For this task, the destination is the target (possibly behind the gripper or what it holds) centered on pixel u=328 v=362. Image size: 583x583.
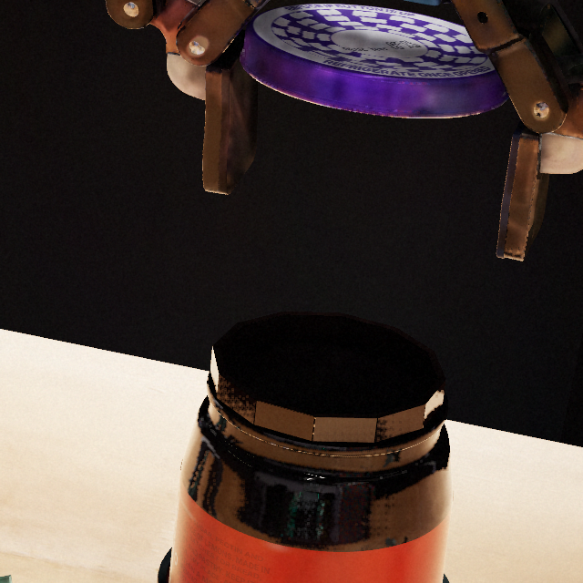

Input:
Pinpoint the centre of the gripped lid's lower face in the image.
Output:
(374, 75)
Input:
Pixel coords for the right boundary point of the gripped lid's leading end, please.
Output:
(510, 93)
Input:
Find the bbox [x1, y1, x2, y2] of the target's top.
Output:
[212, 311, 443, 418]
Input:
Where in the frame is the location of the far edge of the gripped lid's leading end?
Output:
(378, 39)
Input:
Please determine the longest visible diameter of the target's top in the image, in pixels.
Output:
232 px
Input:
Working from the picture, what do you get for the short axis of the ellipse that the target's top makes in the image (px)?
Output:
104 px
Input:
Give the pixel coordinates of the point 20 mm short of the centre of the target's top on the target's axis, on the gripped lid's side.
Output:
(337, 291)
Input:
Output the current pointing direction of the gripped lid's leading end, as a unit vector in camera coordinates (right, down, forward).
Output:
[-0.12, 0.92, 0.37]
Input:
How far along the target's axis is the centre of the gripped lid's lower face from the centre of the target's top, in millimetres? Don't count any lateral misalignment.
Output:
73.9 mm
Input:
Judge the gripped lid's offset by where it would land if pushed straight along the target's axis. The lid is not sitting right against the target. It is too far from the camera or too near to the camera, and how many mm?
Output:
Too far from the camera, by 11.4 mm.
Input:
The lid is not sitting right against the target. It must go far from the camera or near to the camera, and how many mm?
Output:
Near to the camera, by 11.4 mm.
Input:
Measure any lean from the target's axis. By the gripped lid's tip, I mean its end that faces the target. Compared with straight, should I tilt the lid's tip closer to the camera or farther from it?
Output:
Farther from the camera.
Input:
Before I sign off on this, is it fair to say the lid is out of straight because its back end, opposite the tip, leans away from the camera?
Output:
Yes
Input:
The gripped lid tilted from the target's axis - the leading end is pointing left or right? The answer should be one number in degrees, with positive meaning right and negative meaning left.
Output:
-1
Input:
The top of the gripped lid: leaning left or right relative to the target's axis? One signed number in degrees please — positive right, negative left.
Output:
1
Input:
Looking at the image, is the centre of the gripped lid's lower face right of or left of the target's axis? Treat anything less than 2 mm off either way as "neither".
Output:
right
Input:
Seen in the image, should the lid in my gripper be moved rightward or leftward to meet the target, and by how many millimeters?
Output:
Leftward, 3.2 mm
